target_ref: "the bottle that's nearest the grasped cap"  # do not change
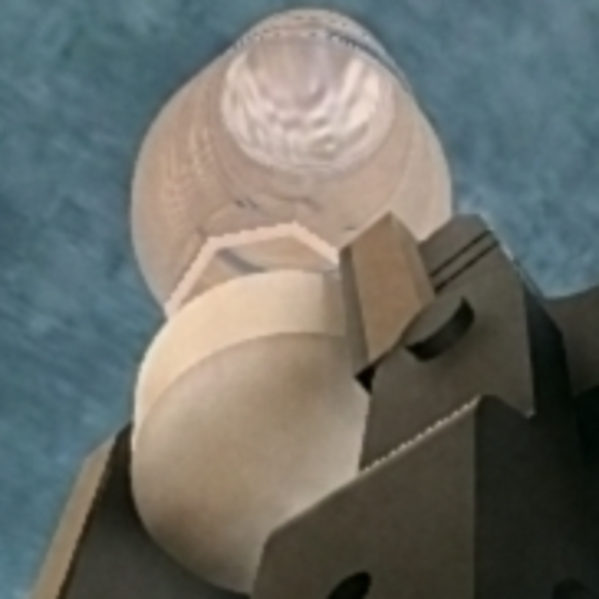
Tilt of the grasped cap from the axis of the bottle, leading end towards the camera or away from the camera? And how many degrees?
7° towards
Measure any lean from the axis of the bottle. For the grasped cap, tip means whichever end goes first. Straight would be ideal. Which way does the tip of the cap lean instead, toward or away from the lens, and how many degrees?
Toward the lens, 7°
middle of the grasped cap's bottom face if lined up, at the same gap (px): (266, 367)
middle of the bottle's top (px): (273, 327)
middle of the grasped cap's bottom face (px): (281, 404)
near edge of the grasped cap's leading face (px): (302, 271)
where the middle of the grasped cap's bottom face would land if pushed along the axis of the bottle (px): (286, 361)
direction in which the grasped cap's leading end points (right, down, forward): [-0.11, -0.55, 0.83]
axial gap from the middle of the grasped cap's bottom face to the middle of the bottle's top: 12.6 mm
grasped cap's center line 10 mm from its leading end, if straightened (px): (277, 445)
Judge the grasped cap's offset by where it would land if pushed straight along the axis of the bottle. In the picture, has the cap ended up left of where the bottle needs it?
No
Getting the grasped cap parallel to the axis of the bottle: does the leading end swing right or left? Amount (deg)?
8° right
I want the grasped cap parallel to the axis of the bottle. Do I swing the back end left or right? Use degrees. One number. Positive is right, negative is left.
-8
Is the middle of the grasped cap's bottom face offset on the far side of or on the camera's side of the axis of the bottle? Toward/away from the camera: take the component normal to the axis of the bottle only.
far side
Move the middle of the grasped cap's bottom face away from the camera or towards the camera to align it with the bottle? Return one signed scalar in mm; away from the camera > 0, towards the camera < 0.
-3.9
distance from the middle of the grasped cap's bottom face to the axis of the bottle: 4.4 mm
